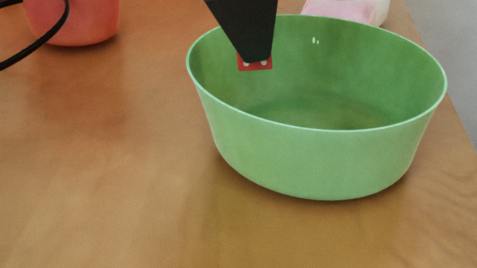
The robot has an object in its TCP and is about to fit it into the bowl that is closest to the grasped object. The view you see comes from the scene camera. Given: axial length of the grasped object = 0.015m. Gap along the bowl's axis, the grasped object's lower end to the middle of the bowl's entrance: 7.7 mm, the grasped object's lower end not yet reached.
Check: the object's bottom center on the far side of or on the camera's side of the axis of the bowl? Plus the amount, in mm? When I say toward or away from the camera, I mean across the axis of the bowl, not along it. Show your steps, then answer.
Bottom at (254, 63), bowl at (315, 62)
Gap along the axis ≈ 7.7 mm
Pushed straight in, it lands at (253, 79)
Its miss has a component of 22.0 px towards the camera
Scale that way ≈ 0.99 px/mm
Offset = 22.0 / 0.99 = 22.2 mm
=> 22.2 mm to the camera's side

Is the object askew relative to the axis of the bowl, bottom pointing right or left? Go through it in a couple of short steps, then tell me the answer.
Bottom at (254, 63)
10 mm back along its center line: (253, 41)
If it were straight, that would be at (255, 41)
The difference has a component of 2.4 px left
At about 2.39 px/mm, that's 2.4 / 2.39 = 1.0 mm
Its back end leans asin(1.0 / 10) = 6° that way, so its bottom points right
=> right

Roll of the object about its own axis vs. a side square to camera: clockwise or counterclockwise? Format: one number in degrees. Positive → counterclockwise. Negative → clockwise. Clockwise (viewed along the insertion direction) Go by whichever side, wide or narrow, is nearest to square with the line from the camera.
2

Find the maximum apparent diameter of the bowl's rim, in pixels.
256

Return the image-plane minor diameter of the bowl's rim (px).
111

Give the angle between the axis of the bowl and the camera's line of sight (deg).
65
